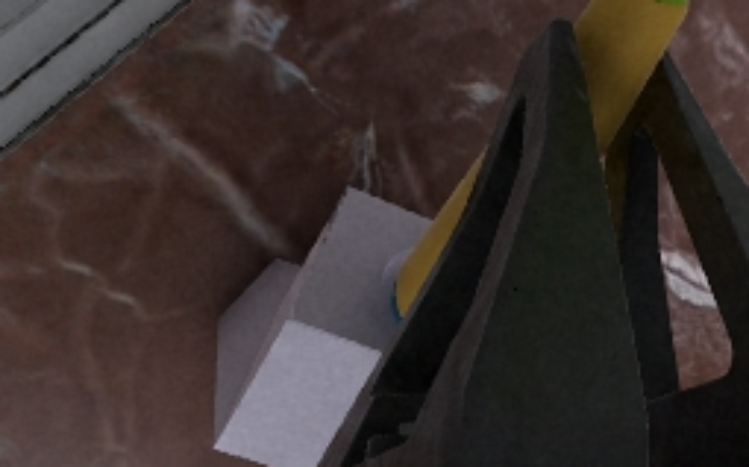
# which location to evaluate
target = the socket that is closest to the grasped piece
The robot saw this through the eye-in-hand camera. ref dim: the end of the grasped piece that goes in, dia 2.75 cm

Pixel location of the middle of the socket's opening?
(436, 294)
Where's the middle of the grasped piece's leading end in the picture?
(445, 306)
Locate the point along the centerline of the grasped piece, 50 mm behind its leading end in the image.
(530, 175)
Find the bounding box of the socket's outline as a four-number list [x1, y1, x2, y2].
[381, 246, 488, 346]
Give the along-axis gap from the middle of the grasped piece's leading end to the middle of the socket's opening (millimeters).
7.2 mm
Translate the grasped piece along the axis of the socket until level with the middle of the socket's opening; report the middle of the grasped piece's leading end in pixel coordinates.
(432, 324)
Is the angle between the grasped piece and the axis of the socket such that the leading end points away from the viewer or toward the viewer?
away
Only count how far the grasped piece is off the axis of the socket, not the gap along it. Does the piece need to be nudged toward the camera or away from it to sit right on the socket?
Away from it
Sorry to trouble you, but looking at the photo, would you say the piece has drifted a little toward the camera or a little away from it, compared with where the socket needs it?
toward
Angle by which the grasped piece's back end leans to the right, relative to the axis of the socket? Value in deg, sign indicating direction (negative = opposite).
-1
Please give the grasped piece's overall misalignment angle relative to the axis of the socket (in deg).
7°
